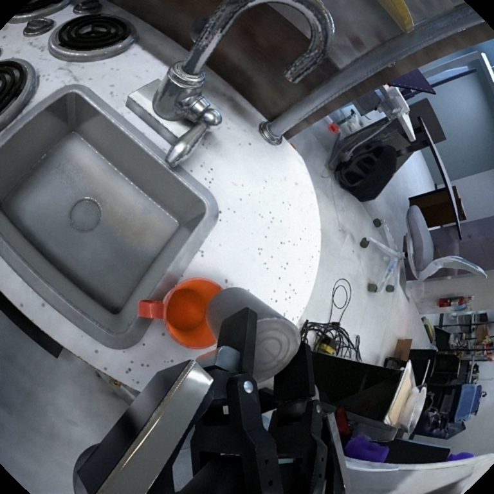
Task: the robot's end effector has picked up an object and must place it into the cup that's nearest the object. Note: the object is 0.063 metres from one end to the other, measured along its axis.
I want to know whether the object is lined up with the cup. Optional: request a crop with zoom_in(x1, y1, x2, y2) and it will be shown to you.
zoom_in(130, 190, 350, 410)
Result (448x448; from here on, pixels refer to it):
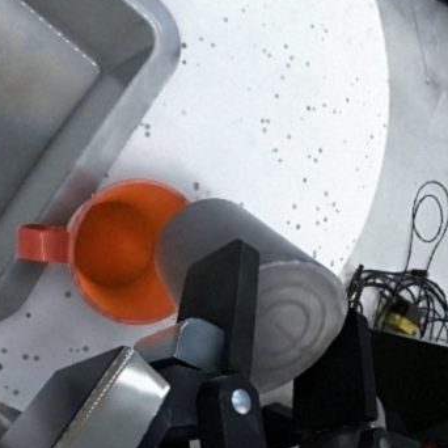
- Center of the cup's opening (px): (142, 253)
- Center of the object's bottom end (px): (208, 251)
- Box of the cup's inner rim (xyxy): [74, 184, 202, 320]
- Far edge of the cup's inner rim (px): (201, 266)
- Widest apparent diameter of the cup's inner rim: 137 px
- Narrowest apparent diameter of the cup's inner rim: 127 px
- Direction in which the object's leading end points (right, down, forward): [-0.38, -0.11, 0.92]
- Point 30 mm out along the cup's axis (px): (176, 262)
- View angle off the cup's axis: 22 degrees
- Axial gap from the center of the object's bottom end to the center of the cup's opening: 13.8 mm
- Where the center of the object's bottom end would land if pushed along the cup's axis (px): (191, 248)
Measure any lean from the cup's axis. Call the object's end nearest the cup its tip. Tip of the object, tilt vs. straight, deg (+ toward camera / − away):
-6°
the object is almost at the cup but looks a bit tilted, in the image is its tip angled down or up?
its tip is angled up.
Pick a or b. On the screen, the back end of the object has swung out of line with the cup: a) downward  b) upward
a
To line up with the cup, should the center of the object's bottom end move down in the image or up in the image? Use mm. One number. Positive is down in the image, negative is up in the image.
6.5
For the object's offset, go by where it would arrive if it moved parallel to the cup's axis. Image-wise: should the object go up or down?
Down
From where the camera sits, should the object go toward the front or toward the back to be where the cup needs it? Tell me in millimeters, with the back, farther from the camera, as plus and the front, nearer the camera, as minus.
-20.7 mm
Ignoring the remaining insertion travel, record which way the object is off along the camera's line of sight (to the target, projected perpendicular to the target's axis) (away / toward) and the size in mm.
Away, 20.7 mm
